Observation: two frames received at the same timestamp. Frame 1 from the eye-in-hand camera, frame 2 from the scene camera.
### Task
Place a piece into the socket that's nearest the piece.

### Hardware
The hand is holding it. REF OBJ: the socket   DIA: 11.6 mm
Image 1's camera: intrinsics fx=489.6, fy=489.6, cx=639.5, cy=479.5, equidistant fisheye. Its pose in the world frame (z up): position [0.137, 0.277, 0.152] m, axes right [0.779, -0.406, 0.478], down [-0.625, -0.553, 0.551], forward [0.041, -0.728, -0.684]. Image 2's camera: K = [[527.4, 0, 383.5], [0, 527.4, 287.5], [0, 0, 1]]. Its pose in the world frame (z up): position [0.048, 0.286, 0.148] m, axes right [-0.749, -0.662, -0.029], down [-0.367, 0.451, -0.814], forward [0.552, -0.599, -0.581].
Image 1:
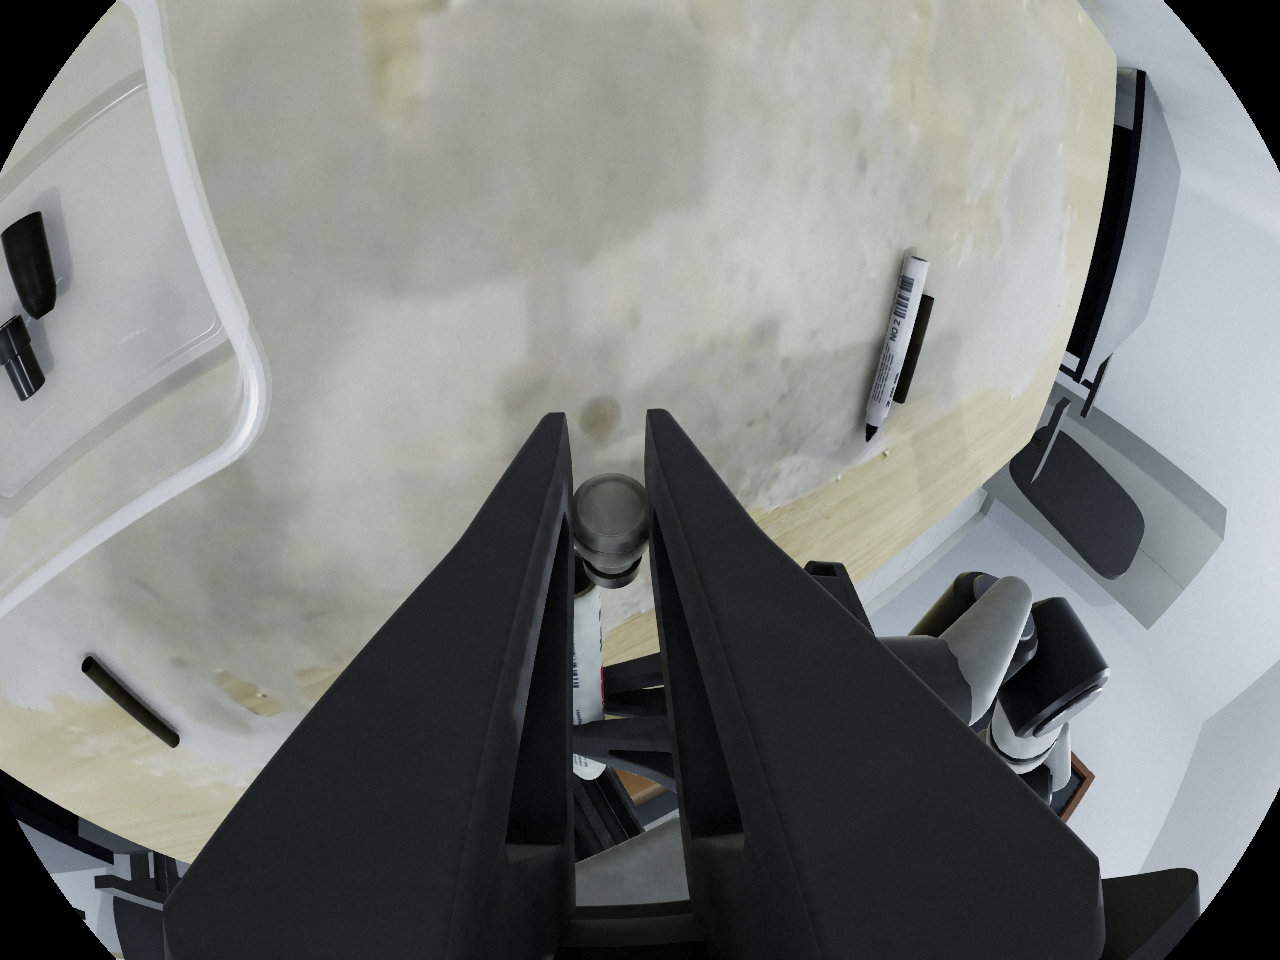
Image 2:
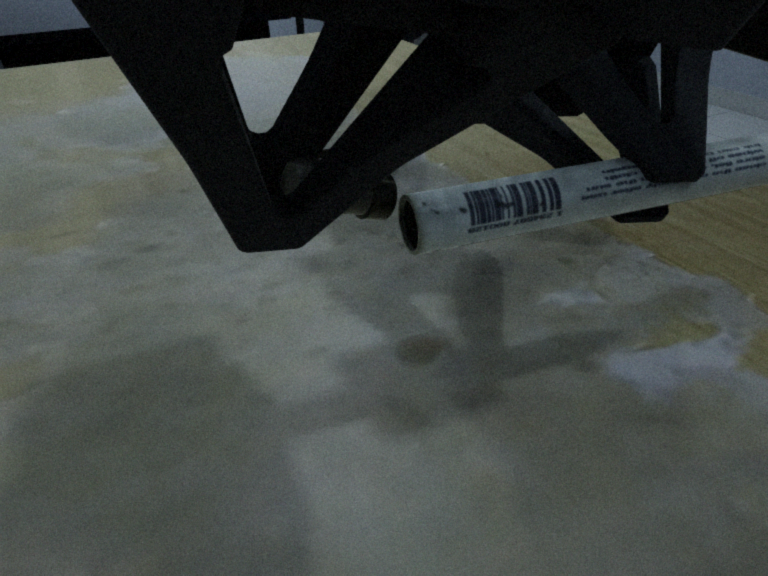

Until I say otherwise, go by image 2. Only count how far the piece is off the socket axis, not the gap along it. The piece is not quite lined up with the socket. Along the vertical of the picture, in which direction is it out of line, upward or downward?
Upward
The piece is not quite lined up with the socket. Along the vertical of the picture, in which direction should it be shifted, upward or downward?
Downward
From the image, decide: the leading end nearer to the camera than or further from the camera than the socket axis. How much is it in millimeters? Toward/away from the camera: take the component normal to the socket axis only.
Further, 6.0 mm
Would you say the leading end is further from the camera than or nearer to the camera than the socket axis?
Further
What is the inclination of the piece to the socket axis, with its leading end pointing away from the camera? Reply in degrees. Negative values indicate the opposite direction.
18
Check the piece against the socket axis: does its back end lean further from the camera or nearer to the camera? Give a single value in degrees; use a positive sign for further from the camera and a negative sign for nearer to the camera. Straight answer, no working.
-18
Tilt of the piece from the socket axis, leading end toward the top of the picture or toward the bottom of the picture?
Down
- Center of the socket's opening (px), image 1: (564, 572)
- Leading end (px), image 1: (612, 562)
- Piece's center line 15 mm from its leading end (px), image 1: (611, 531)
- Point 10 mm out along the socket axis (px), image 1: (561, 537)
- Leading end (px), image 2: (384, 196)
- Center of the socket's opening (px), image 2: (408, 225)
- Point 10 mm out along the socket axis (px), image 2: (367, 233)
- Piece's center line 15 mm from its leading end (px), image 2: (329, 191)
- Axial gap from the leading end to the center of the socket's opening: 2.8 mm
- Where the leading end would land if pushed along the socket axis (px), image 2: (395, 194)
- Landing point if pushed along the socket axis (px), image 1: (612, 571)
